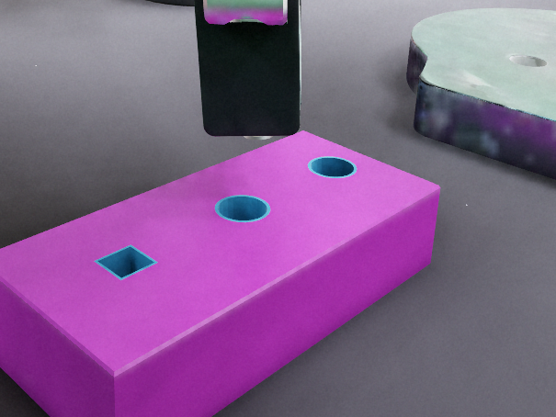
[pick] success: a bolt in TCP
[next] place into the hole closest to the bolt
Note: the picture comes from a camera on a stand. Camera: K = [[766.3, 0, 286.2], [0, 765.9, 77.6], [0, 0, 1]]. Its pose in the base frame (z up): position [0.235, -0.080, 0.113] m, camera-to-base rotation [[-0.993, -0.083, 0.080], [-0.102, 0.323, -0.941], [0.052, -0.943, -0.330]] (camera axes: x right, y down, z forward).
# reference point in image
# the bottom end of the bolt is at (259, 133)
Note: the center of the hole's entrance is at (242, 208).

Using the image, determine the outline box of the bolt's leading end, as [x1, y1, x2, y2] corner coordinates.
[242, 126, 275, 140]
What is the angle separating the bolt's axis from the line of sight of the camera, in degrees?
67
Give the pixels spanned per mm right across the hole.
4.2
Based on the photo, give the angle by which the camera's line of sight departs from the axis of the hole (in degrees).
61
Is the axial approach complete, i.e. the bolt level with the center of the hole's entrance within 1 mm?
No
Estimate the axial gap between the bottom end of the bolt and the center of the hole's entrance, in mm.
16.7
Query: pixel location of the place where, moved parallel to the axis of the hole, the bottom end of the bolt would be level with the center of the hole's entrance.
(256, 195)
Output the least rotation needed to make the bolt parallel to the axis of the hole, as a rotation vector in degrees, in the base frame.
[0, -5, 0]
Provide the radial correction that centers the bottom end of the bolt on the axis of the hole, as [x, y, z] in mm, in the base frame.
[2.3, 6.8, 0.0]
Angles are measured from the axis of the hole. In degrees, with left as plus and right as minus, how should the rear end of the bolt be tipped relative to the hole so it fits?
-5°
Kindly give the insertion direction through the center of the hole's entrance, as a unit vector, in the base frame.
[0.00, 0.00, -1.00]
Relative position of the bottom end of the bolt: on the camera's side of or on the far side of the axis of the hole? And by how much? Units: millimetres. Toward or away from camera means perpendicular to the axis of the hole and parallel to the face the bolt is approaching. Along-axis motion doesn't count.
6.5 mm to the far side
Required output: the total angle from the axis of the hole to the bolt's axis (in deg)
5
